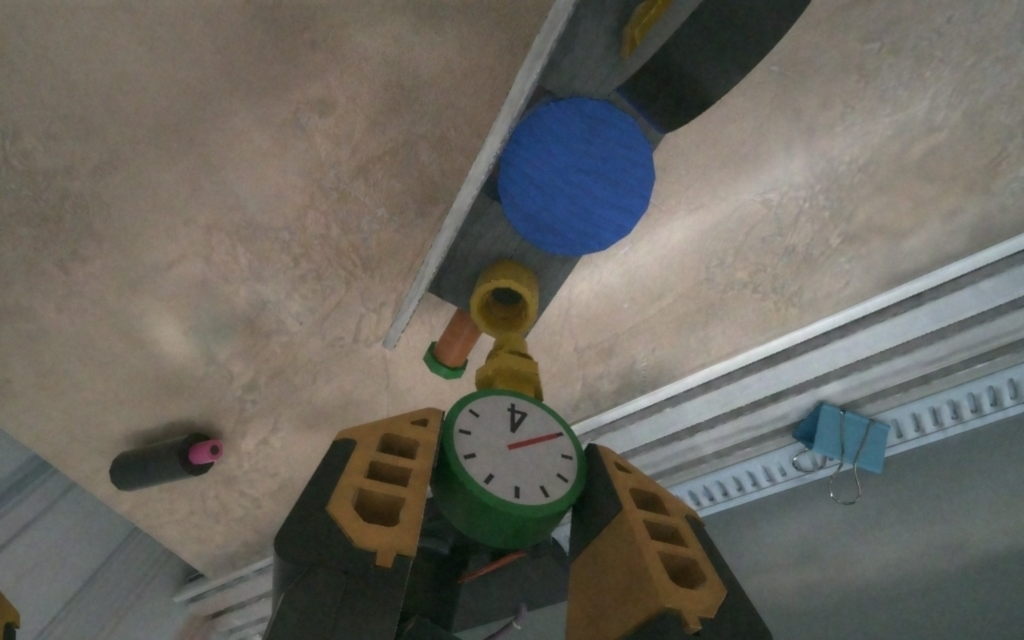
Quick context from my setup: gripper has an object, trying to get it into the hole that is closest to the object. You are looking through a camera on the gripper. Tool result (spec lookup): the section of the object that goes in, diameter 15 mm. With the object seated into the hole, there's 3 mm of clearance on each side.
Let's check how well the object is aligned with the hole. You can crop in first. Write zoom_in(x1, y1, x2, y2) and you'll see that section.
zoom_in(390, 270, 590, 470)
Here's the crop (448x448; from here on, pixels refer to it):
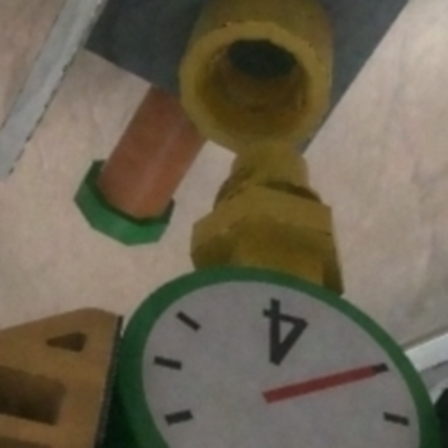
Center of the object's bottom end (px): (269, 167)
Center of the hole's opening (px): (253, 90)
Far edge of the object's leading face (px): (263, 196)
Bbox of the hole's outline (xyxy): [197, 39, 309, 139]
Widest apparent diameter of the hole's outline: 114 px
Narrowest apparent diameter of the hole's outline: 99 px
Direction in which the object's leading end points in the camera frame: [0.01, -0.58, 0.82]
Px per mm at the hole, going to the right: 5.2
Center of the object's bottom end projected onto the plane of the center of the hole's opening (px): (274, 140)

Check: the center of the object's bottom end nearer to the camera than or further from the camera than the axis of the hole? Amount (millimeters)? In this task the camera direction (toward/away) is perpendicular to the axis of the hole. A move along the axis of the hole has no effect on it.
Further, 10.0 mm

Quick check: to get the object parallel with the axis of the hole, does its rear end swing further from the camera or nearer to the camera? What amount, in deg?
Nearer, 6.0°

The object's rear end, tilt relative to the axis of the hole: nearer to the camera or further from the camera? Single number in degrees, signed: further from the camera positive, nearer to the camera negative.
6.0

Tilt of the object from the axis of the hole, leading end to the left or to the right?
Left

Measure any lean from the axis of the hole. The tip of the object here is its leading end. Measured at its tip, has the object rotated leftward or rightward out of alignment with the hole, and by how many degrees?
Leftward, 5.5°
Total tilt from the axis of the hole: 8.1°
